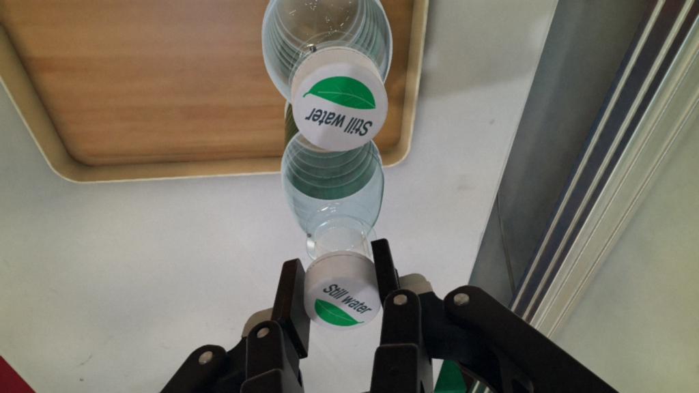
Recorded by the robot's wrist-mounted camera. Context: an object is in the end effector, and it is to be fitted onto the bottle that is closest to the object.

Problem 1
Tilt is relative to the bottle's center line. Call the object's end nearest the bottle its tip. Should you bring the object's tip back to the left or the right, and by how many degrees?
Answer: The left, 3.2°
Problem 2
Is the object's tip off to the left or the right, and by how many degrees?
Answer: The right, 3.2°
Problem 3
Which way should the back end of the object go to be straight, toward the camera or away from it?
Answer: Away from the camera, by 6.9°.
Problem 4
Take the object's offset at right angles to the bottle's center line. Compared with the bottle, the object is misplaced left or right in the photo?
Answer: Left
